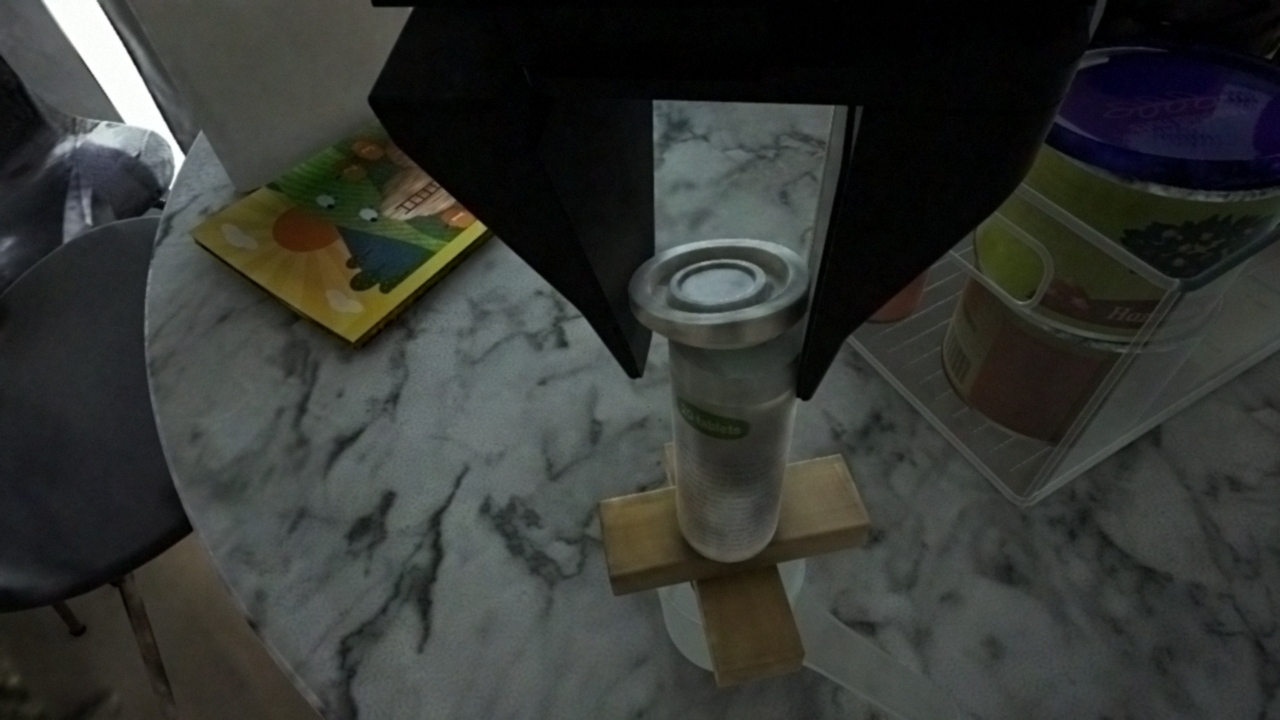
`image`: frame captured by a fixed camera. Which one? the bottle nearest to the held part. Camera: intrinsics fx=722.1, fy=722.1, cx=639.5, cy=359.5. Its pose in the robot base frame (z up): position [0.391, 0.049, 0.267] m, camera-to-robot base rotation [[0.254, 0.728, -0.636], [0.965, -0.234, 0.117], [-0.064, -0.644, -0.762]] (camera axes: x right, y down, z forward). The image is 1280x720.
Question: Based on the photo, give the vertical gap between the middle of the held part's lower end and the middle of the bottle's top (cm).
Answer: 0.50 cm

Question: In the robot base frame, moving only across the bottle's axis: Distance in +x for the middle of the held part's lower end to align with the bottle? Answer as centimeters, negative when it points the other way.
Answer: 0.10

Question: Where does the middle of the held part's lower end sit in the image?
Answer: [718, 306]

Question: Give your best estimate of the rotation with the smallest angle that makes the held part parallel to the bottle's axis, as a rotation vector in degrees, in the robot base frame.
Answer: [4, 12, 0]

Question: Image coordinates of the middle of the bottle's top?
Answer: [737, 323]

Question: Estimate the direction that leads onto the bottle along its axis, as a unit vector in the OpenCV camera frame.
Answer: [0.06, 0.64, 0.76]

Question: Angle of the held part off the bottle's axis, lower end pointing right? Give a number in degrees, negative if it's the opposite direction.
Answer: 1

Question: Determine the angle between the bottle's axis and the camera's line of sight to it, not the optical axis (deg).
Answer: 43°

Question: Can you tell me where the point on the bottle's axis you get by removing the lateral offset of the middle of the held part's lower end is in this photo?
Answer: [738, 305]

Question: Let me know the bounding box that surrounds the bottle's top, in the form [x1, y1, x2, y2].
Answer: [667, 274, 808, 378]

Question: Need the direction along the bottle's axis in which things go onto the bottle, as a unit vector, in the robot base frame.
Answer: [0.00, 0.00, -1.00]

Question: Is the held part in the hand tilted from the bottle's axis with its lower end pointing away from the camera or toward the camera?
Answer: Toward

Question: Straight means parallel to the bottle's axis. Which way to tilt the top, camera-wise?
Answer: Toward the camera.
